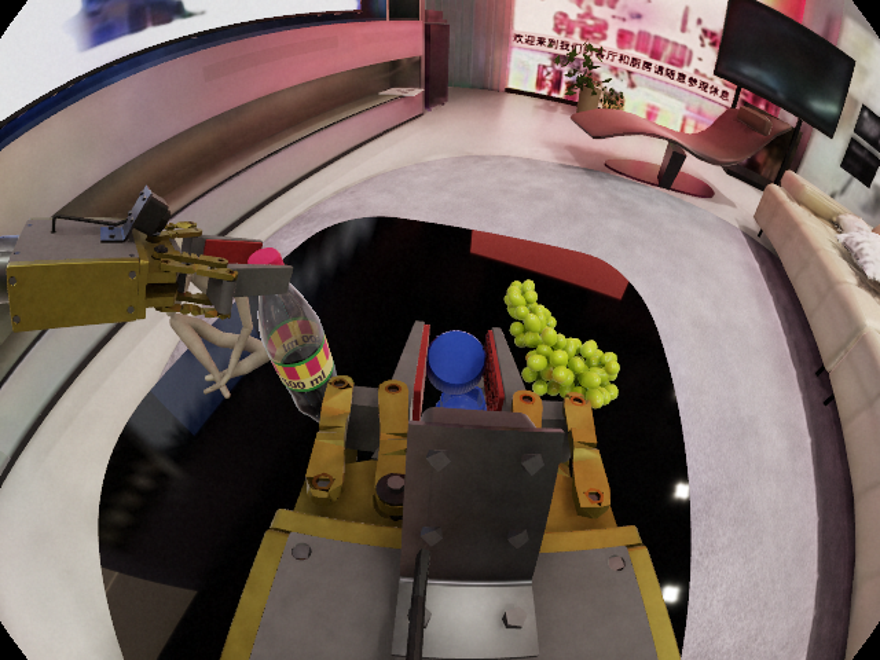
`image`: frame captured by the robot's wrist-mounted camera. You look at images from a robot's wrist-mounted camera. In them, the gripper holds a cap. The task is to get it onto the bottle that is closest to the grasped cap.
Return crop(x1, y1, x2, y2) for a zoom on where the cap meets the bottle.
crop(390, 300, 530, 440)
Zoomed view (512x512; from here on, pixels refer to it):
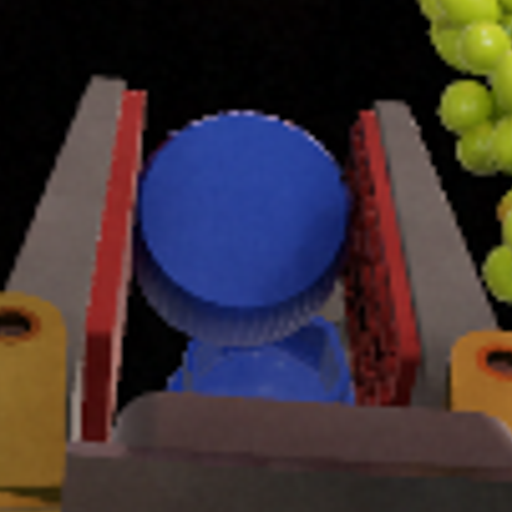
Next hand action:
Tilt the cap's top 2.3 degrees left and 18.5 degrees away from the camera, pivoting on its bottom. Shift the cap 6.3 mm right and 8.4 mm towards the camera. Then slide it straight on.
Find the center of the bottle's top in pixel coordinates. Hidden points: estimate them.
(267,364)
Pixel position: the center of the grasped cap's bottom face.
(236,245)
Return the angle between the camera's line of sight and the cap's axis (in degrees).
18.0
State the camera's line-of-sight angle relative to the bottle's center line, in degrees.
31.6
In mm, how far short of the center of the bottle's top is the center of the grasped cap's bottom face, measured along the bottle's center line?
17.8 mm
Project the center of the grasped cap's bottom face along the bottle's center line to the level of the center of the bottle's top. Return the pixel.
(231,313)
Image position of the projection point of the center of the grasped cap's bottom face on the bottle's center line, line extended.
(276,297)
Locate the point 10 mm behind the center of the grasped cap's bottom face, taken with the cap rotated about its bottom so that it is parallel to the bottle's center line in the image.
(240,201)
